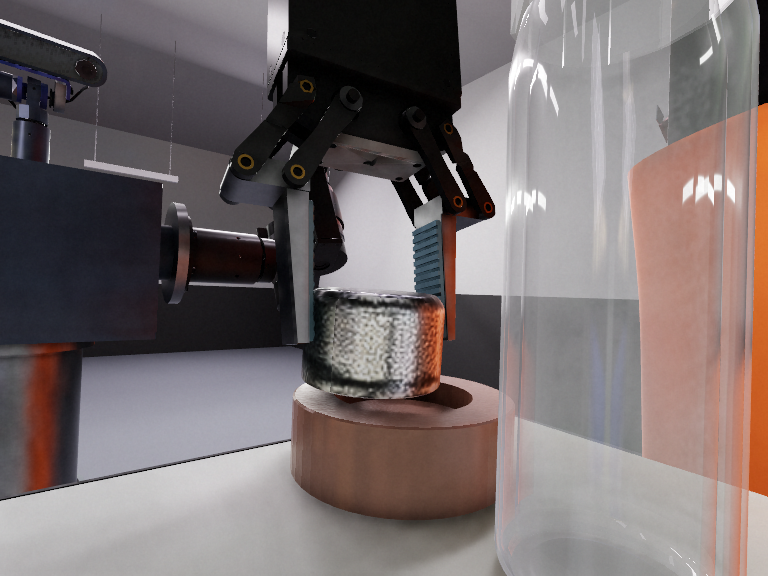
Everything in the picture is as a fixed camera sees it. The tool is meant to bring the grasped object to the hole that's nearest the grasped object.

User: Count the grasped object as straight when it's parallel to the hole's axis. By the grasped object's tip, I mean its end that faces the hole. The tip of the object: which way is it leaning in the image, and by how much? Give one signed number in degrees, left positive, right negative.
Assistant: 2°
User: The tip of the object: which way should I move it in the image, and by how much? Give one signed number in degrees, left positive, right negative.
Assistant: -2°
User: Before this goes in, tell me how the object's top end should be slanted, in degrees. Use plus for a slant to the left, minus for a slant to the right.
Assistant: +2°
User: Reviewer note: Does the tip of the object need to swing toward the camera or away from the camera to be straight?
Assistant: The tip needs to swing 2° toward the camera.
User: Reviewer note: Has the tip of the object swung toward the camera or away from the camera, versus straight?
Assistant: The tip has swung 2° away from the camera.
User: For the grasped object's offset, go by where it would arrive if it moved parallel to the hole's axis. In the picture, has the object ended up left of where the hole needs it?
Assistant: Yes
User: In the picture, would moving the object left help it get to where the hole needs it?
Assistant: No
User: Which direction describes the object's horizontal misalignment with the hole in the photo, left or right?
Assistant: Left
